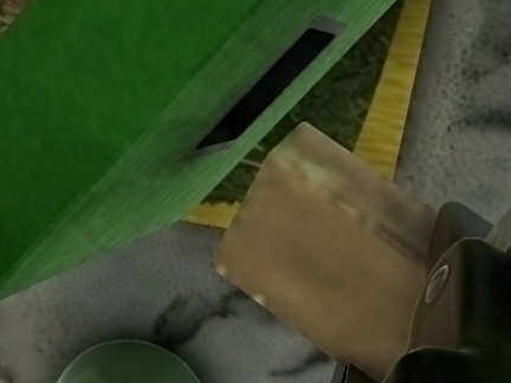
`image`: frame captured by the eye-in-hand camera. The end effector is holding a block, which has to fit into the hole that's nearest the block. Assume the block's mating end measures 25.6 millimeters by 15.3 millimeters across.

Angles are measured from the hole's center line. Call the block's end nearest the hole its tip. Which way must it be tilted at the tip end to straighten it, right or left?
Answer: right
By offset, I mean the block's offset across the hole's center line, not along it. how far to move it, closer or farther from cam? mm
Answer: farther, 4.6 mm
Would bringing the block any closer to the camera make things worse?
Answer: Yes
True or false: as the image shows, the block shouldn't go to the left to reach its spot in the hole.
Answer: True
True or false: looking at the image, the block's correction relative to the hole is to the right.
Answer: True
